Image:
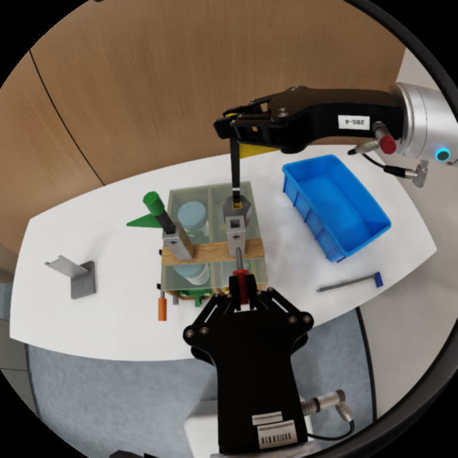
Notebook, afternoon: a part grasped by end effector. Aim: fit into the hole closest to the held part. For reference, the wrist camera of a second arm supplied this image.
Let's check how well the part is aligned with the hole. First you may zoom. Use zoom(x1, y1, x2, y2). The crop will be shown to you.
zoom(180, 160, 280, 260)
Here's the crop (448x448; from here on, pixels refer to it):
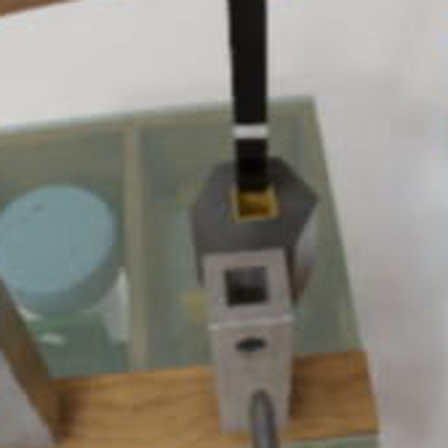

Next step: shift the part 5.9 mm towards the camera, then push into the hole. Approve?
Not yet. Turn the part 6 degrees counterclockwise, as seen from its rear end. Then make that move, and push it straight in.
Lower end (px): (252, 184)
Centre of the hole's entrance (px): (254, 202)
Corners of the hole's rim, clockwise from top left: (234, 189), (270, 185), (275, 214), (238, 218)
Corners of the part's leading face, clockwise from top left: (239, 174), (266, 174), (266, 195), (239, 195)
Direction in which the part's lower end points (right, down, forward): [0.05, 0.50, 0.86]
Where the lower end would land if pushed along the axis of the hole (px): (252, 186)
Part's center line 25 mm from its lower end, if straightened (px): (251, 128)
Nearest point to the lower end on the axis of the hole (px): (254, 200)
